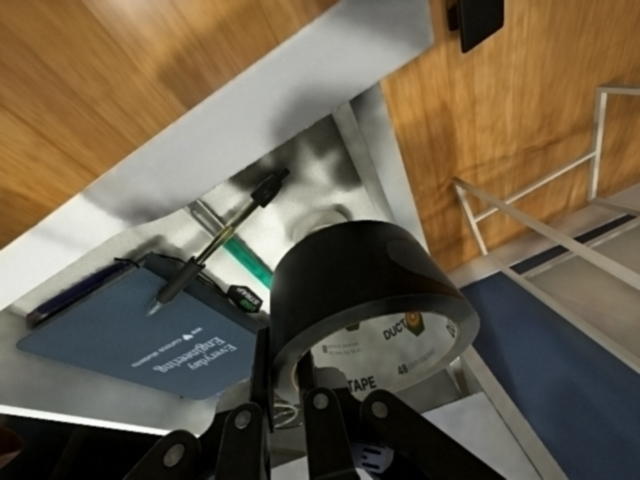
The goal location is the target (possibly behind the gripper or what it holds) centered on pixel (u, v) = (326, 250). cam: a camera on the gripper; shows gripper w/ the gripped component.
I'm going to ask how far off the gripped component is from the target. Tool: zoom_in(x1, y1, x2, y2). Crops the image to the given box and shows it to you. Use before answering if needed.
zoom_in(250, 210, 470, 430)
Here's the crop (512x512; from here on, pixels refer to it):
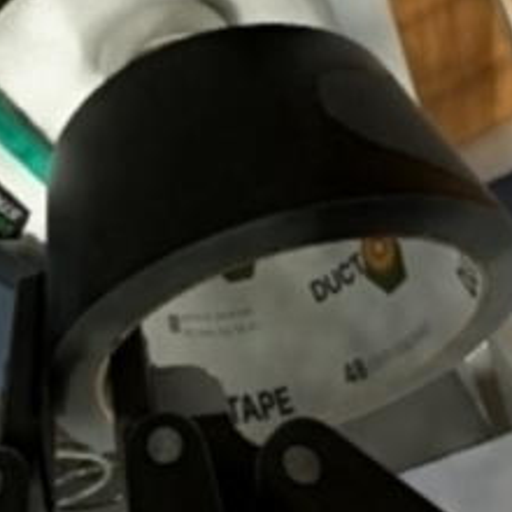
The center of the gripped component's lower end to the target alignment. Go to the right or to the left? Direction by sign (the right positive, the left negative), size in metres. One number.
-0.0069
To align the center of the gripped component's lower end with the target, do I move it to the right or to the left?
left
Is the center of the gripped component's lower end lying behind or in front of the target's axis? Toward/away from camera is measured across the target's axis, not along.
in front
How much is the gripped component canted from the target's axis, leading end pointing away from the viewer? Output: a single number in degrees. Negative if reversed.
0
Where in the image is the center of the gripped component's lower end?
(229, 170)
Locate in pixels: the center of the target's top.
(179, 94)
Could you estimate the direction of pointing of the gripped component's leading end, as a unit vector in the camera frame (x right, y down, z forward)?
[-0.17, -0.62, 0.77]
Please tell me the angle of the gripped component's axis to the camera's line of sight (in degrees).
52 degrees
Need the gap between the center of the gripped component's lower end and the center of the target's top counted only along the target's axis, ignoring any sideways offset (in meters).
0.0391 m
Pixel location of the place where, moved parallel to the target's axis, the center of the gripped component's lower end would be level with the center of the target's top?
(196, 80)
